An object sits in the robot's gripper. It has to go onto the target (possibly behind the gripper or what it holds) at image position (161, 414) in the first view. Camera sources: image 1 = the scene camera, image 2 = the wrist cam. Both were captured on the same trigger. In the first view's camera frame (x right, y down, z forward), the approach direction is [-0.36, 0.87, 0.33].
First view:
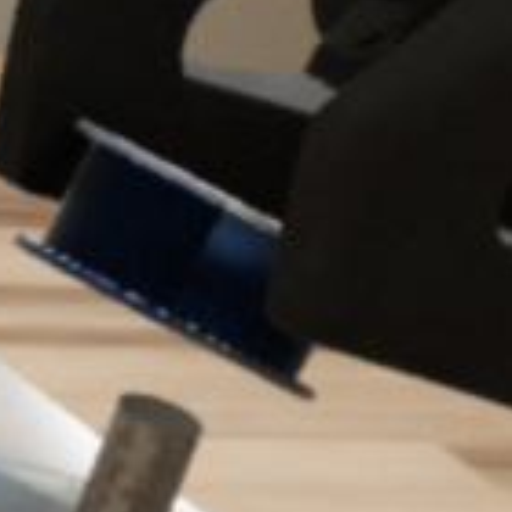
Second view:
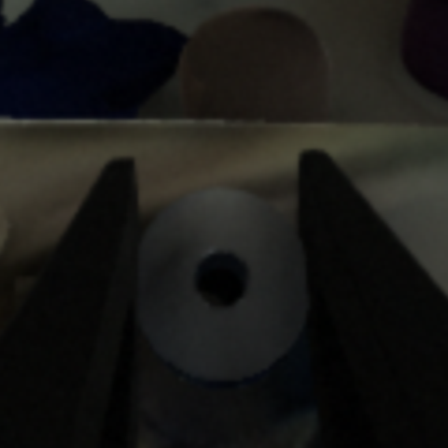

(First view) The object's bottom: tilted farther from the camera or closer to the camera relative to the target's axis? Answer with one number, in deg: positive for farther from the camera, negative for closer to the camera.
-17.5
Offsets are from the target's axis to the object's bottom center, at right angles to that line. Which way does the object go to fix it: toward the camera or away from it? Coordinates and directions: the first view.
Toward the camera, 1.7 mm.
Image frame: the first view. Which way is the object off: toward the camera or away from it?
Away from the camera, 1.7 mm.
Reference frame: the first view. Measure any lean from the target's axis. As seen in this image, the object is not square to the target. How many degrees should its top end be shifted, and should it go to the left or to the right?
6.8 degrees, to the left
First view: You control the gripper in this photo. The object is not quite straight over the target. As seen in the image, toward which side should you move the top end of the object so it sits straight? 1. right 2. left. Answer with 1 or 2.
2
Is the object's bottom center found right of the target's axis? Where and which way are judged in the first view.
no
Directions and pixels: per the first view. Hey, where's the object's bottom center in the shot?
(162, 323)
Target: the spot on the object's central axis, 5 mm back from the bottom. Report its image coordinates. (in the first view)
(200, 251)
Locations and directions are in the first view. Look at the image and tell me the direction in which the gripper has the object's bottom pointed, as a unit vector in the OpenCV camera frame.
[-0.47, 0.88, 0.02]
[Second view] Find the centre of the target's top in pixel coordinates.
(202, 313)
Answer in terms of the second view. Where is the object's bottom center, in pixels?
(220, 293)
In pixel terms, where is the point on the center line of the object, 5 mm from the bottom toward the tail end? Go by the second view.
(220, 285)
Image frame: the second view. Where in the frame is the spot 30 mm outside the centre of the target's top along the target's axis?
(182, 168)
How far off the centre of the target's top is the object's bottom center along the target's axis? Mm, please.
5.0 mm
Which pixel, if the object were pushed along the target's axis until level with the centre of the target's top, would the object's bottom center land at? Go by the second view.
(222, 314)
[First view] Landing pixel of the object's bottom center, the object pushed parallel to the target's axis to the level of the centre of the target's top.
(134, 394)
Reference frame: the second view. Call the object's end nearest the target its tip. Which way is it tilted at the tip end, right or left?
left
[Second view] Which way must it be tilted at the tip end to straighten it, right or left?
right
